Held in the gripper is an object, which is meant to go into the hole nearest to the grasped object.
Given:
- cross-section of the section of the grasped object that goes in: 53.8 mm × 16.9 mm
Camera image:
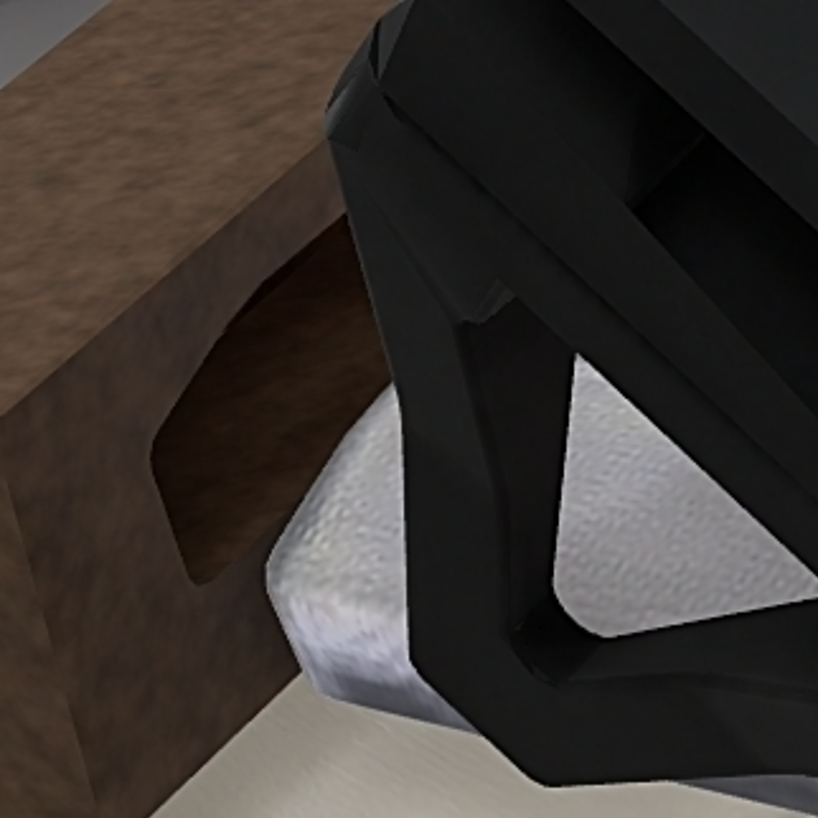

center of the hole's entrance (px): (361,319)
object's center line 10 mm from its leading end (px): (564,433)
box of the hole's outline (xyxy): [152, 79, 566, 570]
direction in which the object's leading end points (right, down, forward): [-0.79, -0.18, 0.59]
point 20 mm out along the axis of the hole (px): (580,346)
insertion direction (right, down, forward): [-0.83, -0.12, 0.54]
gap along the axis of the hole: 0.48 cm
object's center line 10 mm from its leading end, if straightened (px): (569,425)
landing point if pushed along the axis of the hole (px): (410,405)
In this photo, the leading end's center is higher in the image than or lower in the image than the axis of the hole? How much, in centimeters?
0.61 cm lower
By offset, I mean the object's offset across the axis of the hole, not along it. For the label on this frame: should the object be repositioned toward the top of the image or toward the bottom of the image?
Top
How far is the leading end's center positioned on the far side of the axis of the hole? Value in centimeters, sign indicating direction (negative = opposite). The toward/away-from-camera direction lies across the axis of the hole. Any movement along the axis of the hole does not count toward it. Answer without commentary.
0.80
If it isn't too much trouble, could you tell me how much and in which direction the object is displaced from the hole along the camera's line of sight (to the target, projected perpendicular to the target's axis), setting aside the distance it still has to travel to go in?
8.0 mm away from the camera
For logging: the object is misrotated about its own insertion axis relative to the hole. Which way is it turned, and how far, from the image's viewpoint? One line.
counterclockwise 7 degrees
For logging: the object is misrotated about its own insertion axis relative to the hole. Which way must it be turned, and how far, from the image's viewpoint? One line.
clockwise 7 degrees
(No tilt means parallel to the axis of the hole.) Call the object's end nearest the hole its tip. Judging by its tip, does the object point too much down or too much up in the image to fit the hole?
up
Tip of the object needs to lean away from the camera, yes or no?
No
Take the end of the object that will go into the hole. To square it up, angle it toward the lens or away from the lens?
Toward the lens
